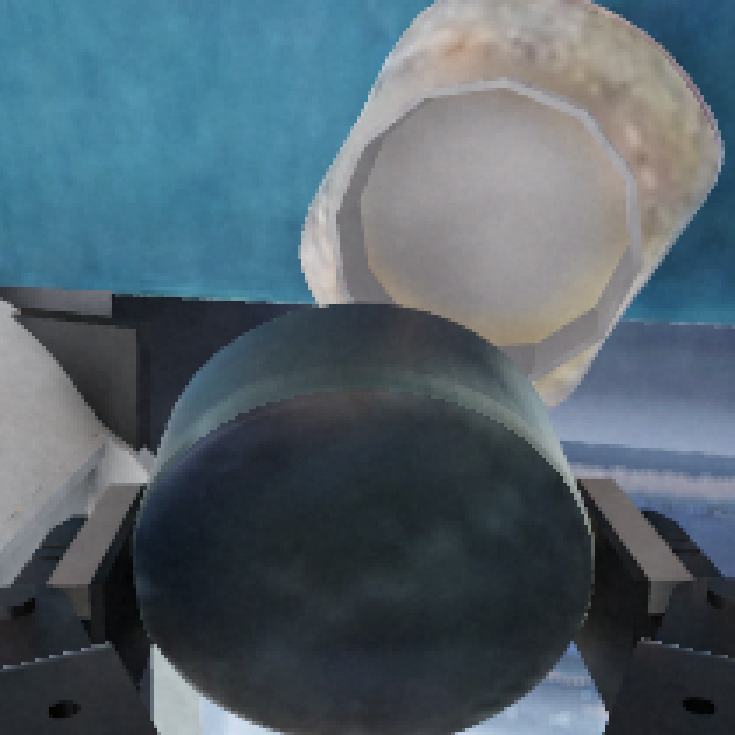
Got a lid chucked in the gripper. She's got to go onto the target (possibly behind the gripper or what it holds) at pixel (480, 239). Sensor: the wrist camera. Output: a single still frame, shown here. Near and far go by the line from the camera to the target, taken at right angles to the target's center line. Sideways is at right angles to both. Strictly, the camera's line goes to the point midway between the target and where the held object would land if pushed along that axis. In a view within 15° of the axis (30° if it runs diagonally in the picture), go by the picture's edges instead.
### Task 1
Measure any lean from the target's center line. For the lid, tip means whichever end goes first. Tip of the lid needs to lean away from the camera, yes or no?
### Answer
Yes
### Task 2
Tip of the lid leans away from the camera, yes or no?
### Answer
No
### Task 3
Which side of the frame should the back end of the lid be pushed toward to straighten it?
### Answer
Left
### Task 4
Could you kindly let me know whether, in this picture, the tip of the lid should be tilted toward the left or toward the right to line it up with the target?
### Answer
The tip should be tilted toward the right.
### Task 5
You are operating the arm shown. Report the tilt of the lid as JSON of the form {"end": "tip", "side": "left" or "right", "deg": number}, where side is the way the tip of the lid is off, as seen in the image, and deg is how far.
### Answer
{"end": "tip", "side": "left", "deg": 17}
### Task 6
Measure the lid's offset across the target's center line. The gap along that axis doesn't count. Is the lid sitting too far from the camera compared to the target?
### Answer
Yes
